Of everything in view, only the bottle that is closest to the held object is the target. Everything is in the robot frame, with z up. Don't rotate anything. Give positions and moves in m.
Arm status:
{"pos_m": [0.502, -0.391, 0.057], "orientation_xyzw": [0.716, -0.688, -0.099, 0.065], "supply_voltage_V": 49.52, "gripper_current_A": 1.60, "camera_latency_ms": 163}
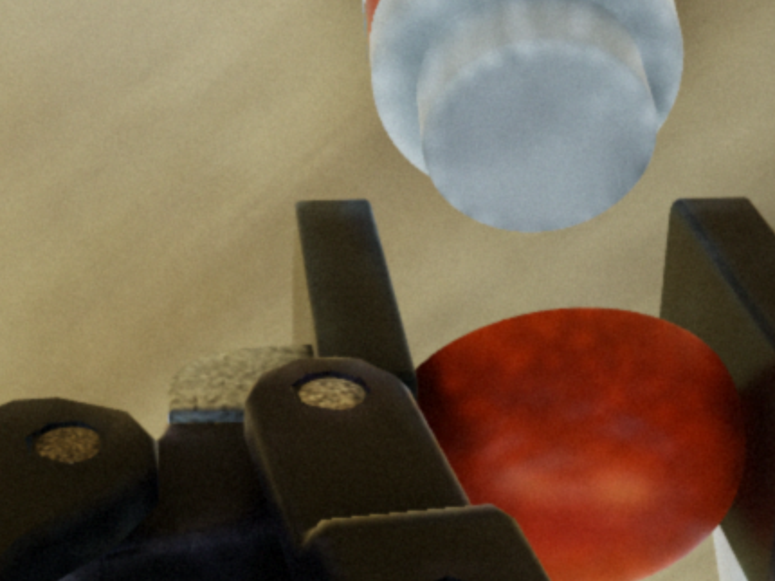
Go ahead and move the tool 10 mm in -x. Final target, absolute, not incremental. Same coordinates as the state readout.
[0.492, -0.391, 0.057]

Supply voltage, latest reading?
49.52 V
